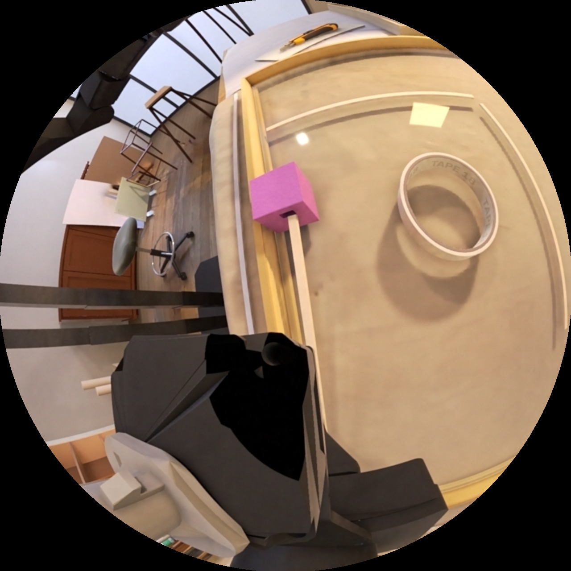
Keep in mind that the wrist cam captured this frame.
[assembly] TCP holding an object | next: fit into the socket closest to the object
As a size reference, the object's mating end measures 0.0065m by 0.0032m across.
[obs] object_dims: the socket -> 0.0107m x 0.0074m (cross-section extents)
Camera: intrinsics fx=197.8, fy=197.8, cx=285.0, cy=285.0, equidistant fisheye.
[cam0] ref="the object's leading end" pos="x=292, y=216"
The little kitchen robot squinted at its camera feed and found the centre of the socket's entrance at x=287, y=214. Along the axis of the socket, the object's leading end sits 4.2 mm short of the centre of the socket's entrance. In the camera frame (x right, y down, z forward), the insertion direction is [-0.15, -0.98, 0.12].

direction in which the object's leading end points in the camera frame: [-0.17, -0.99, 0.01]
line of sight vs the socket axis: 63 degrees
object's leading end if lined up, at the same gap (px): x=288, y=219
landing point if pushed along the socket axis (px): x=291, y=210

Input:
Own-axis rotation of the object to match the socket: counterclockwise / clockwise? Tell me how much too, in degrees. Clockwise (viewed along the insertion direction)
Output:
Hard to tell from this view: somewhere between 38 degrees clockwise and 9 degrees counterclockwise. I'd look again from closer, or from another side.

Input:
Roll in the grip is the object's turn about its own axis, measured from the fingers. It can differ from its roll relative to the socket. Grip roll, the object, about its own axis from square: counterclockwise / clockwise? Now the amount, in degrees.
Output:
Can't tell exactly from this view: somewhere between 2 degrees clockwise and 45 degrees counterclockwise. A closer look or another angle would help.

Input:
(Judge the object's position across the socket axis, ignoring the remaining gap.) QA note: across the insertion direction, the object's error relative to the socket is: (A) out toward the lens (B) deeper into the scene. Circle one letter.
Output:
A

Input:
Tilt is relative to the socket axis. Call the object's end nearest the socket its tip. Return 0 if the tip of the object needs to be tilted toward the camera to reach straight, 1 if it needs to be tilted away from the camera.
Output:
1

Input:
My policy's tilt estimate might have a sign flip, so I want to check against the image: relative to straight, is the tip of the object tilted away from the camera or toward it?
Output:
The tip is tilted toward the camera.

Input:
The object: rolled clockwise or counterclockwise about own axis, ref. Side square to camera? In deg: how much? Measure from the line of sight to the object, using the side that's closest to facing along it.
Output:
Hard to tell from this view: somewhere between 22 degrees clockwise and 25 degrees counterclockwise. A closer look or another angle would help.
